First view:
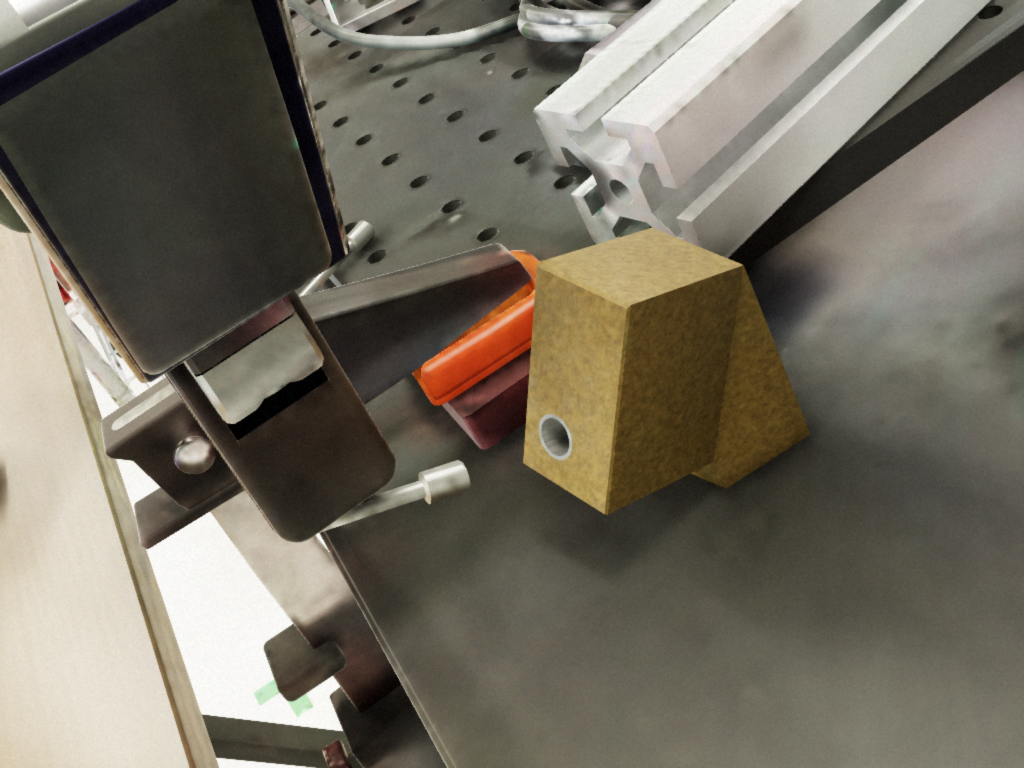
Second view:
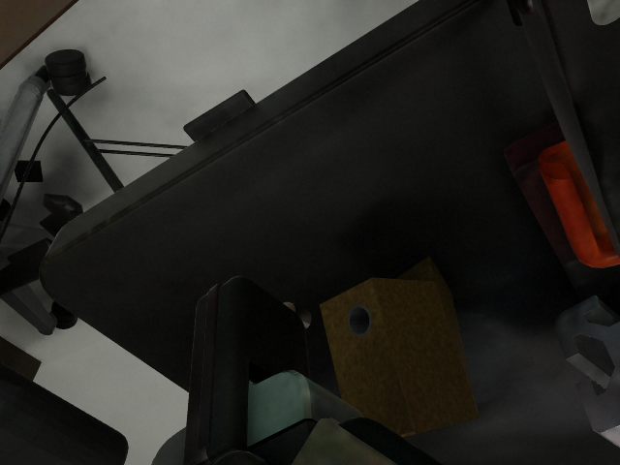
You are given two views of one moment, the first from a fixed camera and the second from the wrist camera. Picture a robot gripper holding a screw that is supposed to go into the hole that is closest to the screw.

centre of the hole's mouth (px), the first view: (555, 437)
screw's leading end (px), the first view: (464, 475)
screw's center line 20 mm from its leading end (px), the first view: (351, 512)
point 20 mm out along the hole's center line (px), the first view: (469, 473)
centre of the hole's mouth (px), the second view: (359, 320)
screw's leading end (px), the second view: (302, 320)
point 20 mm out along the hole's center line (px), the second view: (304, 321)
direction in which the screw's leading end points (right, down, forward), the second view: [0.54, 0.34, 0.77]
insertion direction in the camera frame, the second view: [0.74, 0.10, 0.67]
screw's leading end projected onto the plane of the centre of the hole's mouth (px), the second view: (360, 319)
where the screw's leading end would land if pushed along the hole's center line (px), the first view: (553, 437)
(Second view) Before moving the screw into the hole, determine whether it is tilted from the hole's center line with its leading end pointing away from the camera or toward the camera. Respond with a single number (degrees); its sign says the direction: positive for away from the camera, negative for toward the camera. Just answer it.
13.9
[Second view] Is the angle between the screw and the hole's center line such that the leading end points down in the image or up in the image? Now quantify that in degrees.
down, 12.9°
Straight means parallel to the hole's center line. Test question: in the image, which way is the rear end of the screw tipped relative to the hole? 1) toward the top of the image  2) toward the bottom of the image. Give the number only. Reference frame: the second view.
1
